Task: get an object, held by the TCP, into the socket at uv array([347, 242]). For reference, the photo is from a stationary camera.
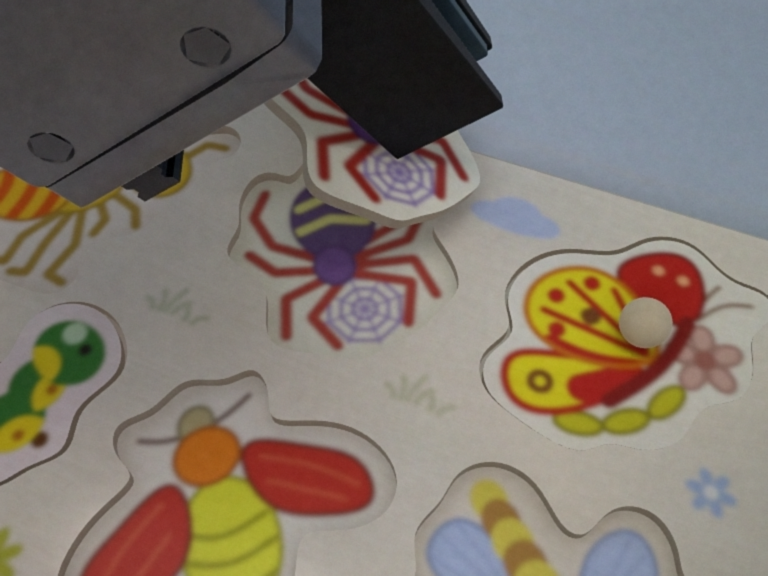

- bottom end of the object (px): (374, 122)
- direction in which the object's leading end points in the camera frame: [-0.39, 0.51, 0.76]
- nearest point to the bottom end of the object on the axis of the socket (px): (344, 199)
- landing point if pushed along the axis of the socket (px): (374, 167)
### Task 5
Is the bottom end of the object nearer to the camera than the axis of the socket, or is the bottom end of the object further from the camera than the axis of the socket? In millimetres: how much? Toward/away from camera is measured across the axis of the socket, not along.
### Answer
further, 26 mm
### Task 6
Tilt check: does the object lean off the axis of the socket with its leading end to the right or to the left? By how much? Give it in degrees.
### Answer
left, 23°
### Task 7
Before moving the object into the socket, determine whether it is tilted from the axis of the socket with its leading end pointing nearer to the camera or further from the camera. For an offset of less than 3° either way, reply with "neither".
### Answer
neither
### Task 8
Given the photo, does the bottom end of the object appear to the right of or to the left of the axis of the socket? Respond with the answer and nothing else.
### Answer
right
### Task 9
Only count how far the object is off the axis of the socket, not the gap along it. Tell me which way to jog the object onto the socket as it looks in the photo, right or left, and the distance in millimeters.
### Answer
Left, 8 millimeters
